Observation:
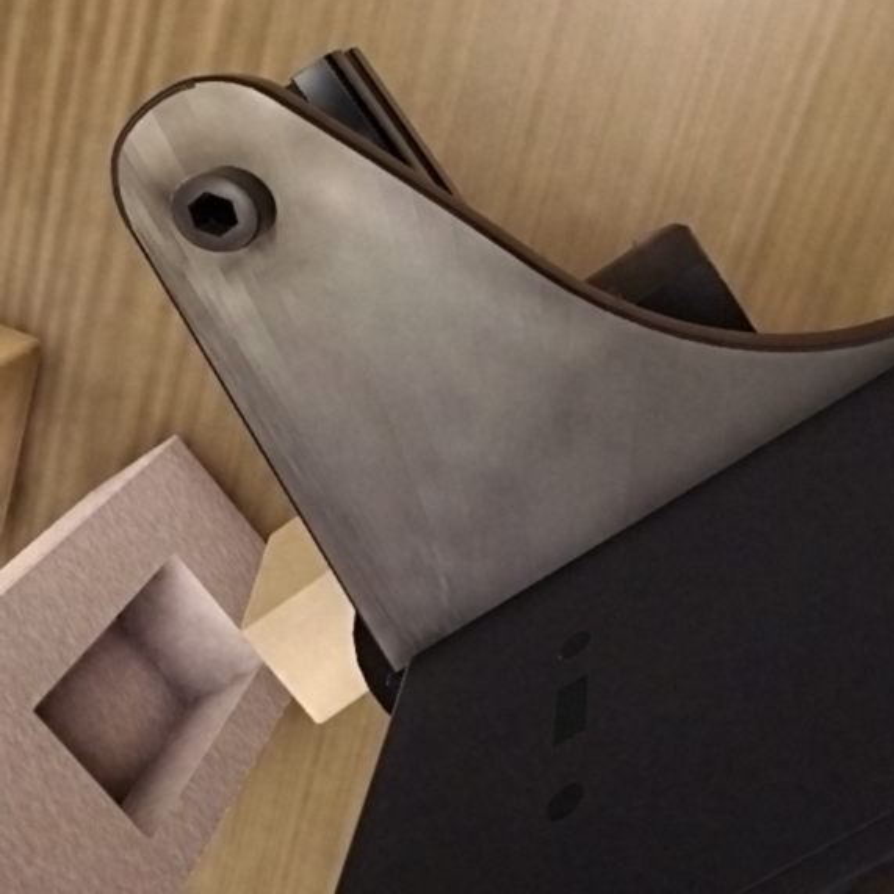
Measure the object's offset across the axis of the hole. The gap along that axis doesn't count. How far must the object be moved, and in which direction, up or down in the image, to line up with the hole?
2.0 mm up
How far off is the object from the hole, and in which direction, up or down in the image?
2.0 mm down
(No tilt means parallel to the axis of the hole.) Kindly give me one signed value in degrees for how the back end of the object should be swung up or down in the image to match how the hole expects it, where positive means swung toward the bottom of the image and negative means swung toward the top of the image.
+4°
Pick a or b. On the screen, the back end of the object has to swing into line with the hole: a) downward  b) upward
a
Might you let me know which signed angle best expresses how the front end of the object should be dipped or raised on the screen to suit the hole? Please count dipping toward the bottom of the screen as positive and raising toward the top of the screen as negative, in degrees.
-4°
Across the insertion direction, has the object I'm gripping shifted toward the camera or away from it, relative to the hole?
It has shifted away from the camera.
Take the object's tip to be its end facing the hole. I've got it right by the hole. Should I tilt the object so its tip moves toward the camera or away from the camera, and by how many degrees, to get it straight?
Tip away from the camera, 16°
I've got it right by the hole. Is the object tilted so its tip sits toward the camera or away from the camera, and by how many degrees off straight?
Tip toward the camera, 16°
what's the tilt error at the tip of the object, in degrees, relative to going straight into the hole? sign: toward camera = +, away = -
+16°
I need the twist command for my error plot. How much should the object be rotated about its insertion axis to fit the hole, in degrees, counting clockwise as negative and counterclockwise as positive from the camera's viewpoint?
-3°
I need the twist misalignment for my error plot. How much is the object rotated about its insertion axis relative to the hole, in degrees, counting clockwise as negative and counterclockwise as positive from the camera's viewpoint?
3°
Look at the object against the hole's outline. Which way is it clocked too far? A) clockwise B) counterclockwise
B
